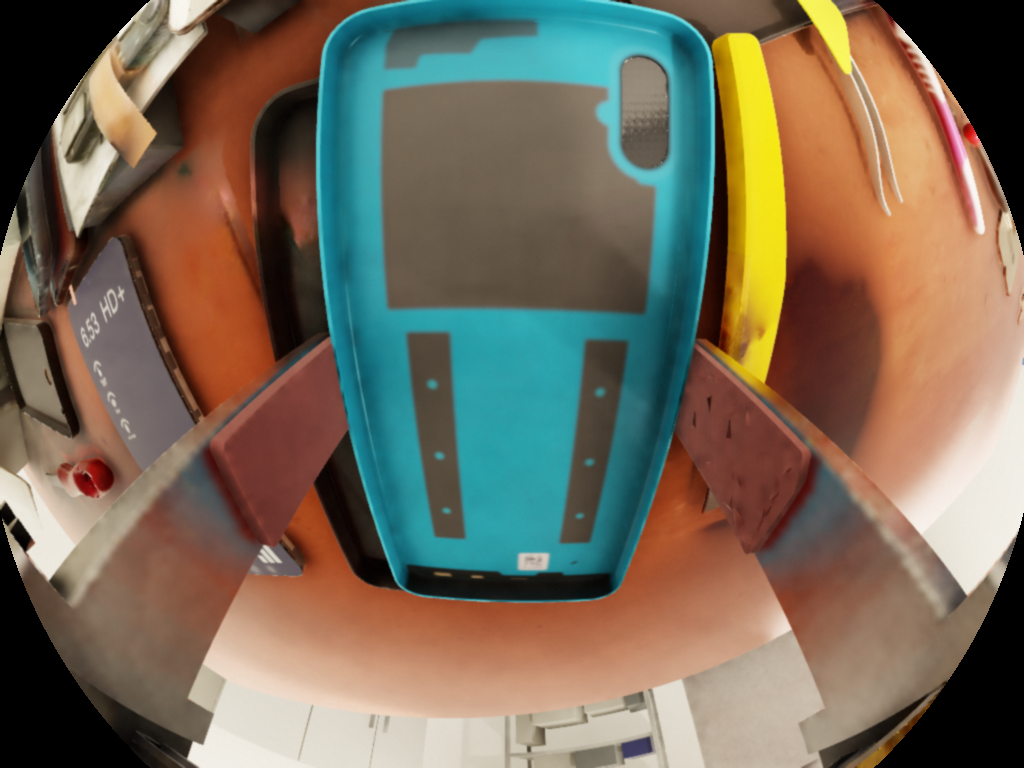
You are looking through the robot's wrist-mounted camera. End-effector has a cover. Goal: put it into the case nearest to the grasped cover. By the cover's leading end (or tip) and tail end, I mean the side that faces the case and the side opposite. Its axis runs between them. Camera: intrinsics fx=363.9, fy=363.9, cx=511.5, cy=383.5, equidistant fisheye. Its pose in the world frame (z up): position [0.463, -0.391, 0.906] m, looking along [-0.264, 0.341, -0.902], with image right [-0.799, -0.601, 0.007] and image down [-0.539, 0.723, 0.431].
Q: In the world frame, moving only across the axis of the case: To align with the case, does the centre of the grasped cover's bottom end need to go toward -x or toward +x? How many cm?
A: 1.11 cm +x

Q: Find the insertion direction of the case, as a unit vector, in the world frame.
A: [0.00, 0.00, -1.00]
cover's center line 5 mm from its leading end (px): (511, 384)

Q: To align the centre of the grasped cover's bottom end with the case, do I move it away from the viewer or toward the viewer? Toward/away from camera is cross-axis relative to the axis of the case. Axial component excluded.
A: away
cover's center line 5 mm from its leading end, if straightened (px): (511, 384)
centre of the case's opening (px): (422, 412)

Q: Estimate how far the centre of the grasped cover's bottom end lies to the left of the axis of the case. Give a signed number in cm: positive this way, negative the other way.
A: -1.87
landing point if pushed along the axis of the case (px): (511, 370)

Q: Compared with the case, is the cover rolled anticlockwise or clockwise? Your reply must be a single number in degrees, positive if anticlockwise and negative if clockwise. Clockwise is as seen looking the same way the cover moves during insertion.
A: -1

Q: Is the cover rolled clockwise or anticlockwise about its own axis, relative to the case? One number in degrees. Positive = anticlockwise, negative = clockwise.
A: -1
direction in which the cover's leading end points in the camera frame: [0.01, -0.43, 0.90]
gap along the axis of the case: 0.26 cm

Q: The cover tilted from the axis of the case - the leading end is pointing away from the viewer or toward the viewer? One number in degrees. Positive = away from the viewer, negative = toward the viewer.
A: 0

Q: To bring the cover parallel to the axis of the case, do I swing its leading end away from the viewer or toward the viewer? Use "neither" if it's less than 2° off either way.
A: neither

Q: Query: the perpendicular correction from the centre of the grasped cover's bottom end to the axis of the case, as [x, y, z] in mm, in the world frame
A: [11.1, 22.7, 0.0]
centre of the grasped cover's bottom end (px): (511, 374)

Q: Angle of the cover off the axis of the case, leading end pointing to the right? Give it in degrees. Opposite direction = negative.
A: 1

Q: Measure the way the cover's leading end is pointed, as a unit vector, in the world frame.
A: [-0.01, -0.01, -1.00]
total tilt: 1°
